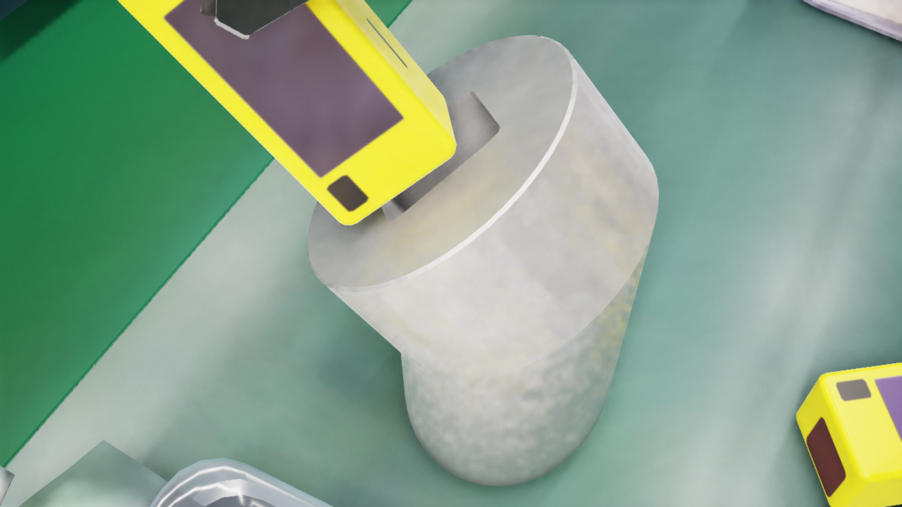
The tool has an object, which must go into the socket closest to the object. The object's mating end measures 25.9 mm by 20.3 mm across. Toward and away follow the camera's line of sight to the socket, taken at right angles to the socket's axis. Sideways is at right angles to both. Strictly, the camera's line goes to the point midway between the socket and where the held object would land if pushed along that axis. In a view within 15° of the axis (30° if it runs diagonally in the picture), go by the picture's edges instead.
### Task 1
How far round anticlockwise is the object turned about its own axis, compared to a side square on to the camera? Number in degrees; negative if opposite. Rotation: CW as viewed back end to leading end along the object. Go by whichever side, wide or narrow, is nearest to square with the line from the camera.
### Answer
-16
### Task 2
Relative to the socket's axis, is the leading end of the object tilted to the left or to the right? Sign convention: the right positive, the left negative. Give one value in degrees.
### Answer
-1
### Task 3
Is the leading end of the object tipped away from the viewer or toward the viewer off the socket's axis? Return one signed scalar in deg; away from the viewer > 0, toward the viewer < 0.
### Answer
-1
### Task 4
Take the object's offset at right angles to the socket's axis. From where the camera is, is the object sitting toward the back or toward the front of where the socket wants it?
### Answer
front
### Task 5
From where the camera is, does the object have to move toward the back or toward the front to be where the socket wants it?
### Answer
back
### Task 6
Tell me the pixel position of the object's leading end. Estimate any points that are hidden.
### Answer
[400, 166]
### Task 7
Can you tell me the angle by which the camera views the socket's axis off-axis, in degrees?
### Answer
63°
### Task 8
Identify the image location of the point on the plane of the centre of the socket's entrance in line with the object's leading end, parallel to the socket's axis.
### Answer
[413, 180]
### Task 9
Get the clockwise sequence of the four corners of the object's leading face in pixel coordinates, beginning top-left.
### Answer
[345, 176], [449, 103], [462, 154], [348, 232]
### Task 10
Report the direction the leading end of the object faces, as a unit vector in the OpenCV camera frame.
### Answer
[0.58, 0.63, 0.52]
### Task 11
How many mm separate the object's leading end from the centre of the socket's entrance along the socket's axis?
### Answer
4.1 mm
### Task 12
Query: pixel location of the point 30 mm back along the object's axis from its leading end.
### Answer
[291, 46]
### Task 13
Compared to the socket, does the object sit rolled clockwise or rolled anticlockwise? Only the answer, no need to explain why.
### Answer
Clockwise
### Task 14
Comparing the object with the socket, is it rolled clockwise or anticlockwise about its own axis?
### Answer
Clockwise
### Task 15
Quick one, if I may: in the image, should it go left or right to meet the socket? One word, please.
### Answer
right
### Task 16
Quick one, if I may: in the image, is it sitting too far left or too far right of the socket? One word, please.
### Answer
left
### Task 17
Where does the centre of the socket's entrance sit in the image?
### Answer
[431, 154]
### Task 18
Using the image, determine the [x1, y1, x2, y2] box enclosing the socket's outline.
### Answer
[368, 88, 502, 225]
